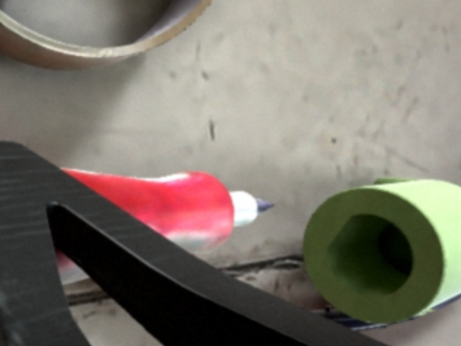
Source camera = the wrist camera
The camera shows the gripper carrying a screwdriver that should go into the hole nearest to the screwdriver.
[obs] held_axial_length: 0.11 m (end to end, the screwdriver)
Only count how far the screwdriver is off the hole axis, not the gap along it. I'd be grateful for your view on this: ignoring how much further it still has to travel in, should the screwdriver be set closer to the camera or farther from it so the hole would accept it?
closer
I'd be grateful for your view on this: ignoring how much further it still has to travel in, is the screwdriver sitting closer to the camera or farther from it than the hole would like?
farther
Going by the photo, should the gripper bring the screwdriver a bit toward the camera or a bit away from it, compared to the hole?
A bit toward the camera, 9.5 mm.
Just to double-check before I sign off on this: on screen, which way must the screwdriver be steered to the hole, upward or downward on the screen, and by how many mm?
Downward, 16.8 mm
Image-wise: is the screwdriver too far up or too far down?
Too far up
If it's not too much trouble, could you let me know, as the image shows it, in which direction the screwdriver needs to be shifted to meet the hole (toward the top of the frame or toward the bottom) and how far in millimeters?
Toward the bottom of the frame, 16.8 mm
